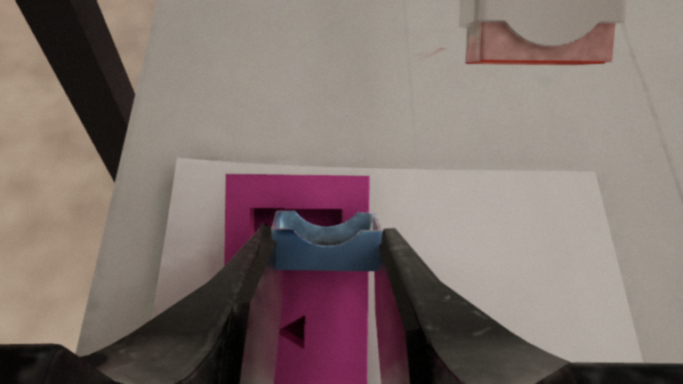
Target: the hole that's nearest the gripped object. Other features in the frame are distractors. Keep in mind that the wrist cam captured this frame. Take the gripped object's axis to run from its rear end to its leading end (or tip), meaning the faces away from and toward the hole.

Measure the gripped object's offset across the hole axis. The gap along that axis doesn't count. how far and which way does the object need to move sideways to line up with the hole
8 mm left
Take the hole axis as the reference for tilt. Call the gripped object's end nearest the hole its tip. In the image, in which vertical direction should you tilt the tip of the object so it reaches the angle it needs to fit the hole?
Down
